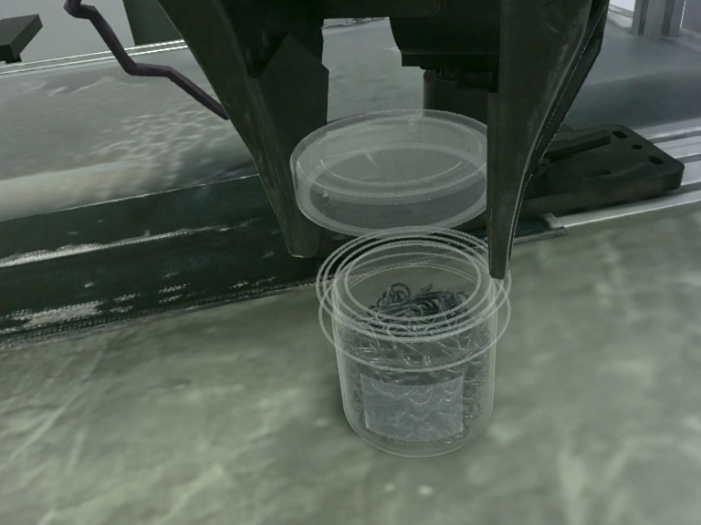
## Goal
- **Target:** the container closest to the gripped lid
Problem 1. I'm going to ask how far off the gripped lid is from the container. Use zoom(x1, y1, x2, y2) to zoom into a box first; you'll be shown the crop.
zoom(220, 80, 570, 430)
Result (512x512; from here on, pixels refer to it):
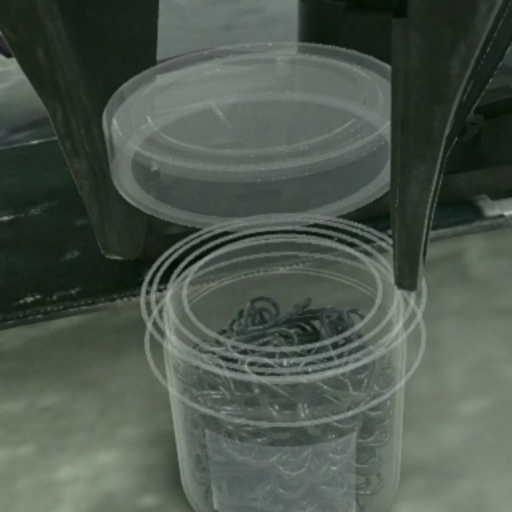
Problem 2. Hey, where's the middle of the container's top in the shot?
(280, 284)
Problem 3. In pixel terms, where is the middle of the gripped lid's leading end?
(258, 154)
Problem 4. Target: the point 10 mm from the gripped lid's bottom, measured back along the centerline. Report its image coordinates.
(255, 107)
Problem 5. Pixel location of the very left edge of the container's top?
(164, 290)
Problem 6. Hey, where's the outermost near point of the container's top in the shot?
(285, 359)
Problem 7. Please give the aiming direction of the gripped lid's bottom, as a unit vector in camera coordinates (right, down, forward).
[0.10, 0.82, 0.56]
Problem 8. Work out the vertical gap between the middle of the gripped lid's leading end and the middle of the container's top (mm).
27.9
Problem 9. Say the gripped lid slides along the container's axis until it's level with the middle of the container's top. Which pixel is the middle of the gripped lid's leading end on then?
(265, 270)
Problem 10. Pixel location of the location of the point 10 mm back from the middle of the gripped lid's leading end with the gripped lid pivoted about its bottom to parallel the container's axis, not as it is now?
(255, 107)
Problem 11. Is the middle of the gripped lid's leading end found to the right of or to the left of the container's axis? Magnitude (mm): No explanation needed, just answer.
3.1 mm left
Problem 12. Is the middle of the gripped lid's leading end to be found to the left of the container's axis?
Yes
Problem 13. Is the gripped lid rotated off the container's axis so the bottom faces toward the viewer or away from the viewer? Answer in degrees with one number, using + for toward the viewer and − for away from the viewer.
0
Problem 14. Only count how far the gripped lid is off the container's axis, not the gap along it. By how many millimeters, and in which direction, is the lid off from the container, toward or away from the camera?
5.7 mm away from the camera
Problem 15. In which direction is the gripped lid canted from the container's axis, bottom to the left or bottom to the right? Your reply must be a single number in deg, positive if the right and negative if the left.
0
